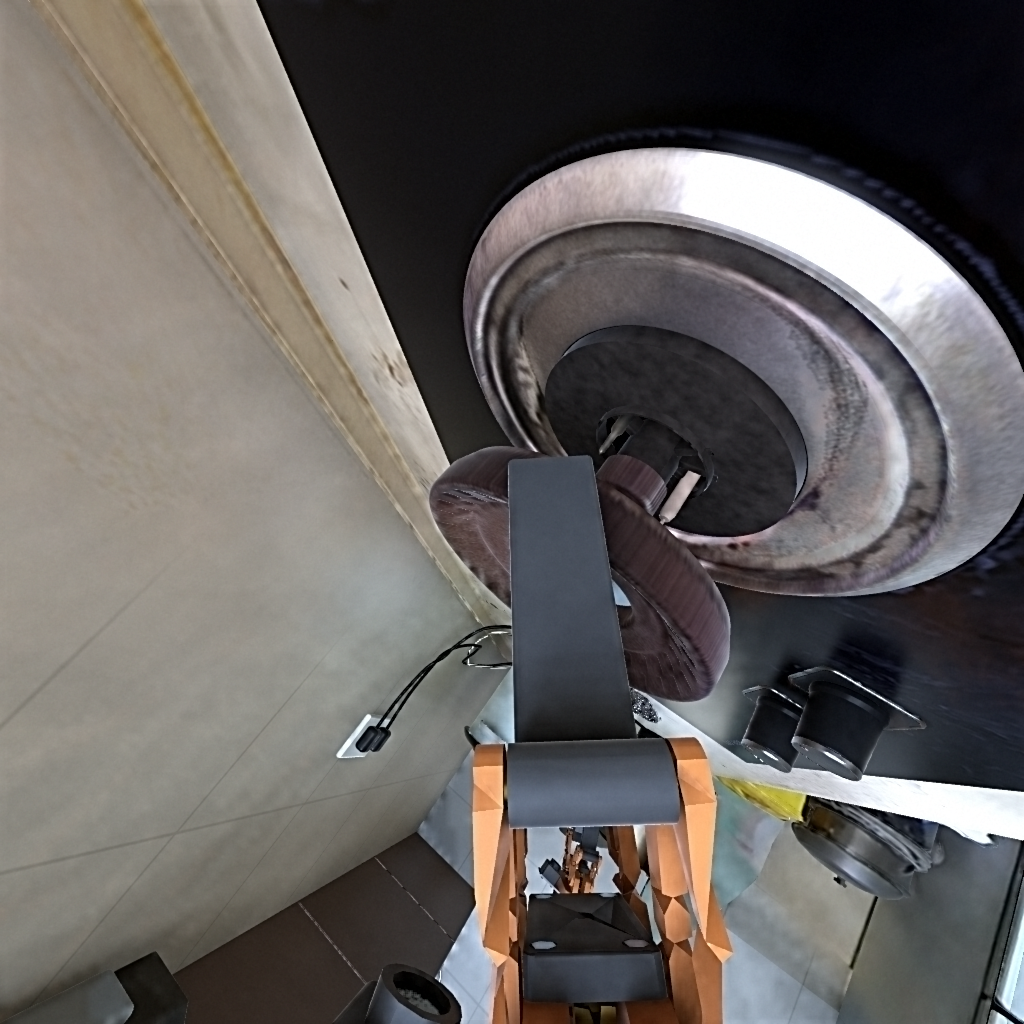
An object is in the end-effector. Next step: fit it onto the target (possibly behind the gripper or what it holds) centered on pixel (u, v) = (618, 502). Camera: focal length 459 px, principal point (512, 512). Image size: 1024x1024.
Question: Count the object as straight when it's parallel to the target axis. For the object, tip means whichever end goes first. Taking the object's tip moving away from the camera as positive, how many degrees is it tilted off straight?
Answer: 4°
